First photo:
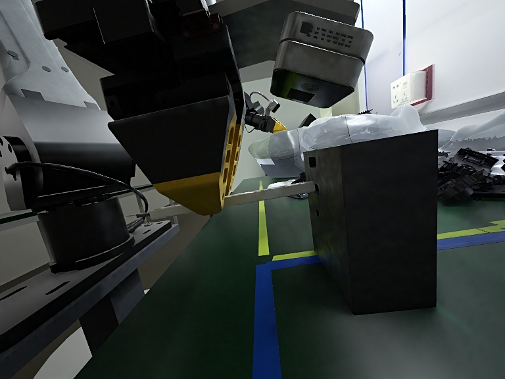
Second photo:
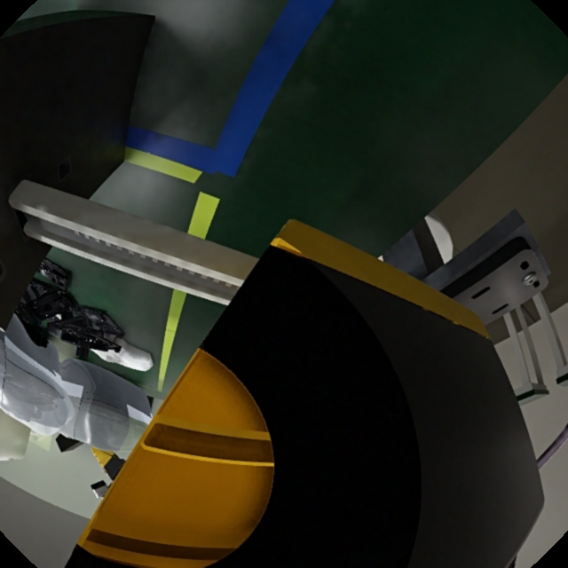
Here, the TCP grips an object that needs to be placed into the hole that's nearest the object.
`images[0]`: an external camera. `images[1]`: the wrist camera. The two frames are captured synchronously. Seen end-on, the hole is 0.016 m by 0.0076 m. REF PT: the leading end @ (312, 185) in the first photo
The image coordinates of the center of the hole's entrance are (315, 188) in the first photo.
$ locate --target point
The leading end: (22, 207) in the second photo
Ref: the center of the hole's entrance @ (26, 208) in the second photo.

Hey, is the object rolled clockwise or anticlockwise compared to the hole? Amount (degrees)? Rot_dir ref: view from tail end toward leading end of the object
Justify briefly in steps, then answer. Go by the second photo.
Across its leading end, its midline runs from (15, 219) to (30, 197)
Matched to the hole, that would run from (14, 217) to (30, 198)
So it's rolled about 8° anticlockwise
Answer: anticlockwise, 8 deg
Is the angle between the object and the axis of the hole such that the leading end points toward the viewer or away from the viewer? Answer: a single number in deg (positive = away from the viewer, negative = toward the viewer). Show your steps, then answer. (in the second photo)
If it were straight, the object would be seen about 49° from end-on
It's seen about 51° from end-on
Its tail end leans 51 - 49 = 2° away from the viewer, so its leading end points toward the viewer
Answer: -2
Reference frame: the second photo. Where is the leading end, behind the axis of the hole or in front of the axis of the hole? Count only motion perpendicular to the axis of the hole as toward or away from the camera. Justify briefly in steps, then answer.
The second photo: leading end at (22, 207), hole at (26, 208)
The first photo: leading end at (312, 185), hole at (315, 188)
Let g be the gap along the axis, d the offset away from the second photo's camera, and s the offset downward in the second photo
s ≈ 0.2 mm
In the second photo it looks -1.1 mm out along the axis: 0.77 g + 0.64 d = -1.1
In the first photo it looks 1.4 mm out along the axis: 0.96 g + 0.25 d + 0.11 s = 1.4
Solving: g = 2.7 mm, d = -5.0 mm
Answer: in front
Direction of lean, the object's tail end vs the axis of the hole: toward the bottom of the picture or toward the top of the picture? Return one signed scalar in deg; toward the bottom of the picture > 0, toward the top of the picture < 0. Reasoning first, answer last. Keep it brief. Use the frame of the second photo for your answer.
Leading end at (22, 207)
50 mm back along its center line: (199, 269)
If it were straight, that would be at (198, 272)
The difference has a component of 3.6 px toward the top of the picture
At about 4.56 px/mm, that's 3.6 / 4.56 = 0.8 mm
Its tail end leans asin(0.8 / 50) = 1° that way, so its leading end points toward the bottom of the picture
Answer: -1
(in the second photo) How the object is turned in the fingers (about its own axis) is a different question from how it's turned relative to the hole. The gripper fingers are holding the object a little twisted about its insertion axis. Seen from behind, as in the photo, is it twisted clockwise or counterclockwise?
Counterclockwise
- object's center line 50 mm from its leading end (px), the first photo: (242, 198)
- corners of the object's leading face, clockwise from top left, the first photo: (308, 181), (314, 180), (316, 191), (310, 190)
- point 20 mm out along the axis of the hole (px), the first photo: (287, 192)
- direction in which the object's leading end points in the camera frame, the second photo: [-0.89, -0.30, -0.35]
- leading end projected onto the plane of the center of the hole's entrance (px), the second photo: (16, 205)
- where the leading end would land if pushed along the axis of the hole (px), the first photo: (316, 185)
